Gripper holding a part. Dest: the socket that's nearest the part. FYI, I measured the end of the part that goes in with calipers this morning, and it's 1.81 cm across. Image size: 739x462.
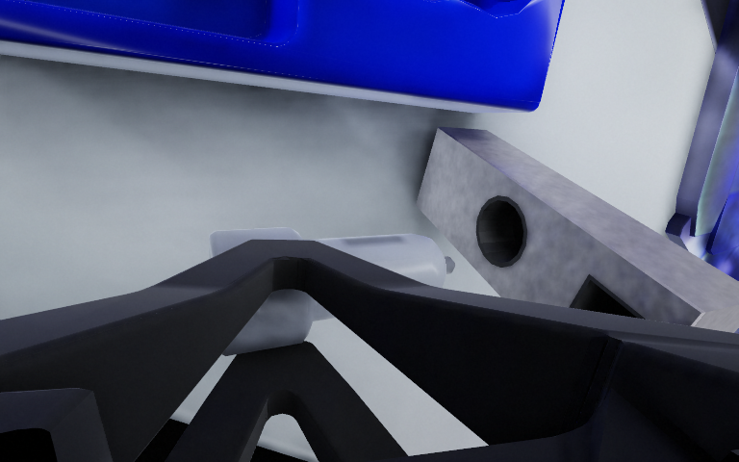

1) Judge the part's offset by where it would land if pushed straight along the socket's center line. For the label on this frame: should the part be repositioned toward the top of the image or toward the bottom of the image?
Top
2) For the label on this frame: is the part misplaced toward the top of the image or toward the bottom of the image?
Bottom
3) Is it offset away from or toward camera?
Toward
